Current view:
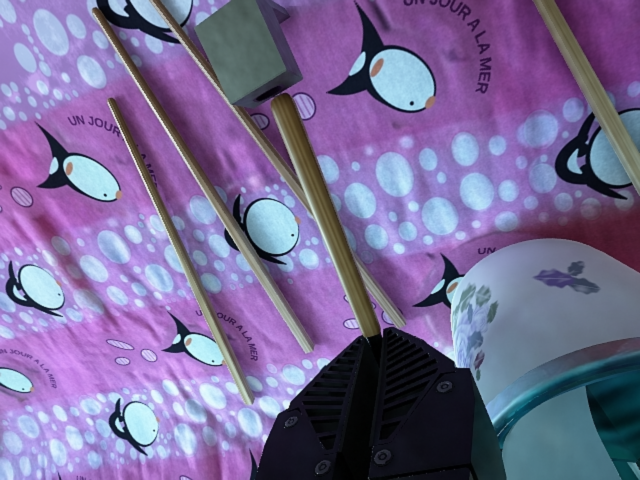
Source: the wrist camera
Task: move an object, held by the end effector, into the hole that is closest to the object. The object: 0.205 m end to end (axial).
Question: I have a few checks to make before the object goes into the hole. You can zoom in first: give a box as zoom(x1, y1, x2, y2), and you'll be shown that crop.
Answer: zoom(230, 70, 340, 180)
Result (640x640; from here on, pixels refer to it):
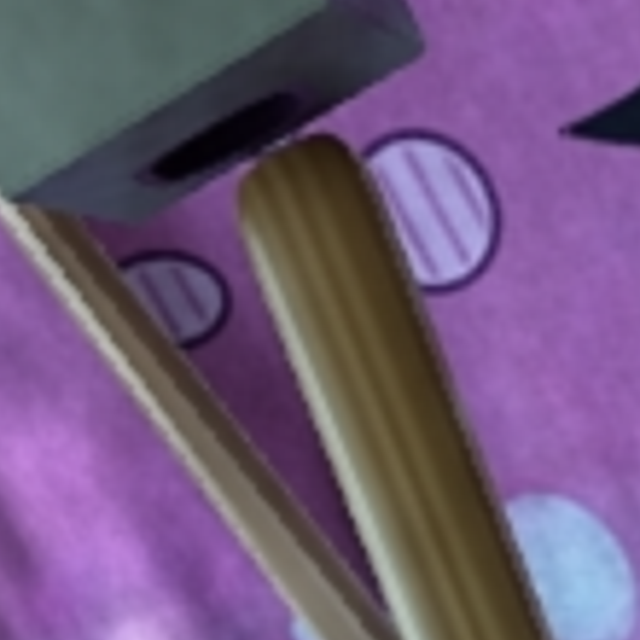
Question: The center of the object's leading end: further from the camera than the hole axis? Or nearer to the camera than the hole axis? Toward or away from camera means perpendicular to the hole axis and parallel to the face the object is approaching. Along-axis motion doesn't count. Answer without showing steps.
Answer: Further
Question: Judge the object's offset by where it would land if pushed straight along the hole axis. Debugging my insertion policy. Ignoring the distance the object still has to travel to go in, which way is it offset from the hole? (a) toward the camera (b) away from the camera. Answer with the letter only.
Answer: b
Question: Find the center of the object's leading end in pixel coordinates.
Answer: x=289, y=156
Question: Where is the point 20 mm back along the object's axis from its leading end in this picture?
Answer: x=390, y=413
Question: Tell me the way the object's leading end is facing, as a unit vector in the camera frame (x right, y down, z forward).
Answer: [-0.37, -0.93, 0.00]
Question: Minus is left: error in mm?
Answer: 3.4 mm
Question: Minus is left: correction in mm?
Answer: -3.4 mm
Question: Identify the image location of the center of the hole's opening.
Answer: x=228, y=137
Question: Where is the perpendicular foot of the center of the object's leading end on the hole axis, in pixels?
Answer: x=238, y=159
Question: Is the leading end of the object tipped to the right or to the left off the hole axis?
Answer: Right
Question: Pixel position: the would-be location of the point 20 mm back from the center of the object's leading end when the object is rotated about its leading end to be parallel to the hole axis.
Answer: x=407, y=414
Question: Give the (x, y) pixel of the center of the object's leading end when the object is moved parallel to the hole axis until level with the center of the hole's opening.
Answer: x=279, y=134
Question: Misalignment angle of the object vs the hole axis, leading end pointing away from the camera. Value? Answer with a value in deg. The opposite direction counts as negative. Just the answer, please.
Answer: 7.7
